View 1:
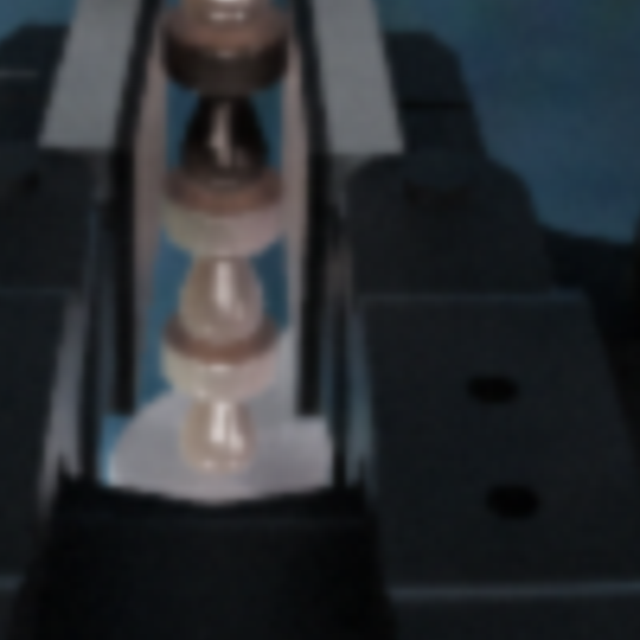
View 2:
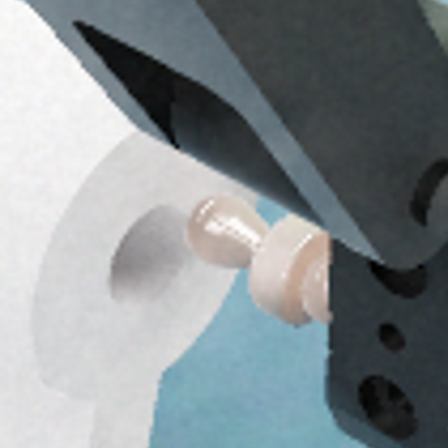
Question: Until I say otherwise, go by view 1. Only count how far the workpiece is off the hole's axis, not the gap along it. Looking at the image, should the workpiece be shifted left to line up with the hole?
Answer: No

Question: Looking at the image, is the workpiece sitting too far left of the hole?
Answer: Yes

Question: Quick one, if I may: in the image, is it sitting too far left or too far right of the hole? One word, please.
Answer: left

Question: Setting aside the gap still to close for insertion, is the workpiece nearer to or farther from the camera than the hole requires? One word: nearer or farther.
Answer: nearer

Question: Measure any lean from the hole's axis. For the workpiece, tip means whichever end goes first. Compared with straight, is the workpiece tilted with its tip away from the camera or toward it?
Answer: It's tilted with its tip away from the camera.
